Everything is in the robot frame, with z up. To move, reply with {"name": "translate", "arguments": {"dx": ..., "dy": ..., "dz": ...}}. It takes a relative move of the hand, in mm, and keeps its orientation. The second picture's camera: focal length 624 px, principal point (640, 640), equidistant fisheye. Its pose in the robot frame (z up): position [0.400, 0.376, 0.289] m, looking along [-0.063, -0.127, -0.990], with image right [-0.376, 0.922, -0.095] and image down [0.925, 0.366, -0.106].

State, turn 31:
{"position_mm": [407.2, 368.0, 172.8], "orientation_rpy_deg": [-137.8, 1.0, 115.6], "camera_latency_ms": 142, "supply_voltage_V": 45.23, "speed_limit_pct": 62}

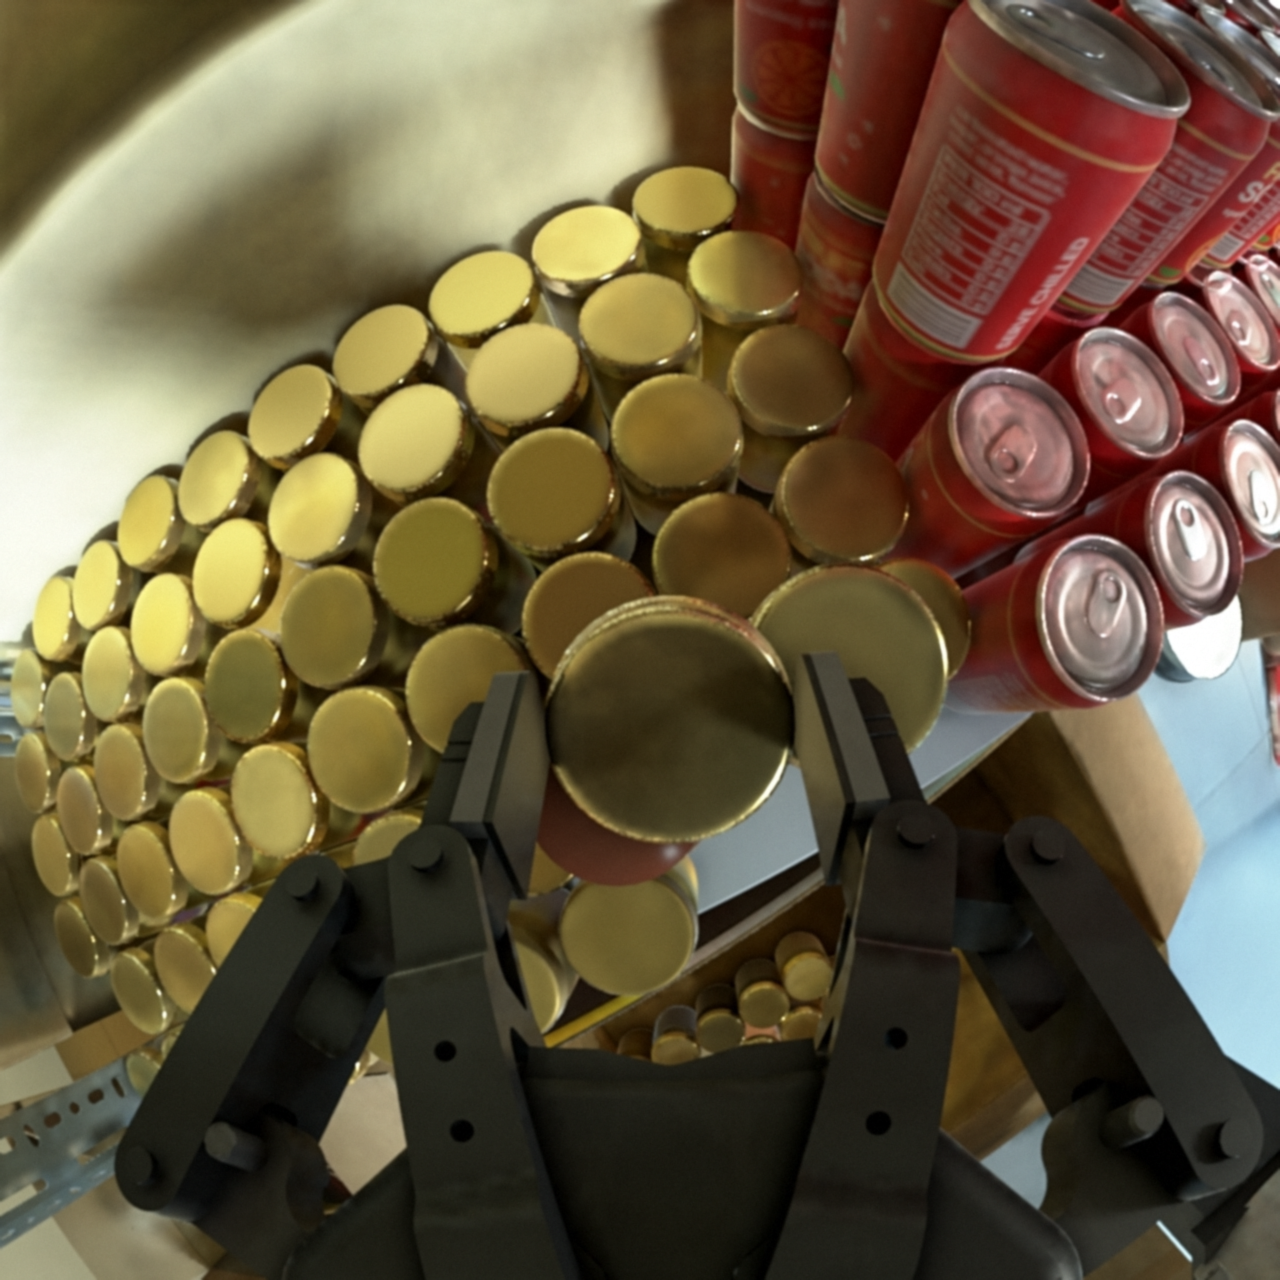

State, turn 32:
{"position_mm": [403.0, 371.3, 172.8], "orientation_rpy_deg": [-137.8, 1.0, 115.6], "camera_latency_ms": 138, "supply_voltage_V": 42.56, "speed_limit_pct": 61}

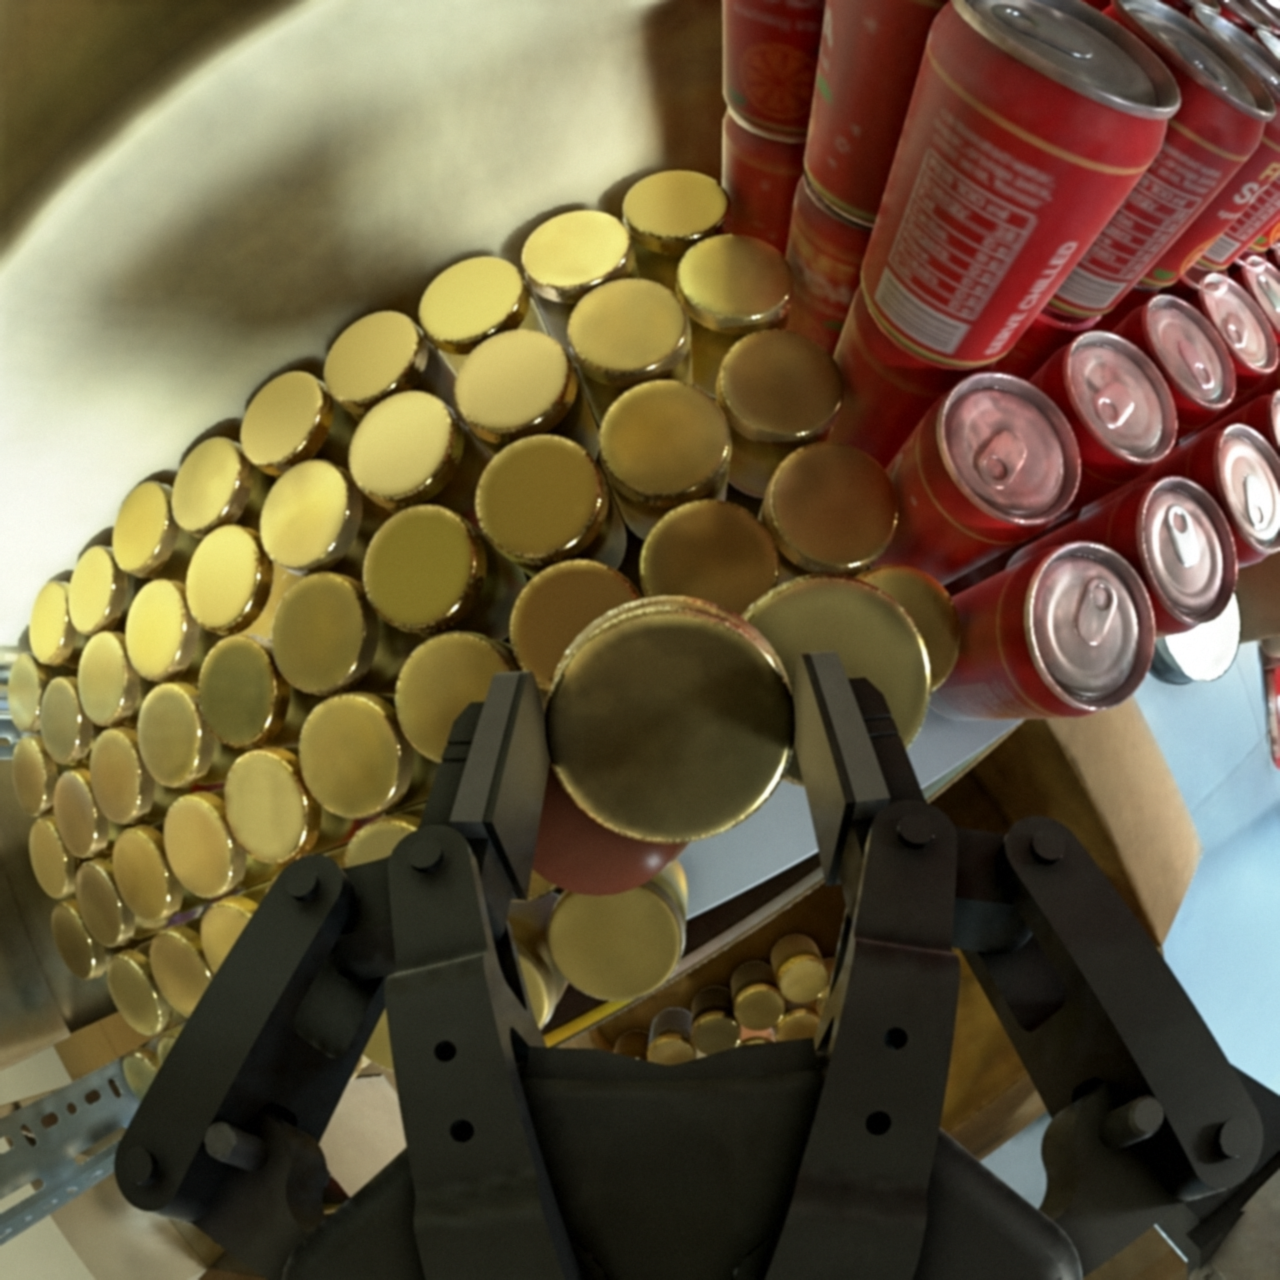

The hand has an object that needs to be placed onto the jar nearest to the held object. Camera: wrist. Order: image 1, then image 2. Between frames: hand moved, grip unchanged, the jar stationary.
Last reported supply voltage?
42.56 V
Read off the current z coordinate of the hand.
172.8 mm
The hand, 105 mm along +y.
{"name": "translate", "arguments": {"dx": 0.0, "dy": 105.0, "dz": 0.0}}
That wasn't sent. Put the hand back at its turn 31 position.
{"name": "translate", "arguments": {"dx": 4.2, "dy": -3.3, "dz": 0.0}}
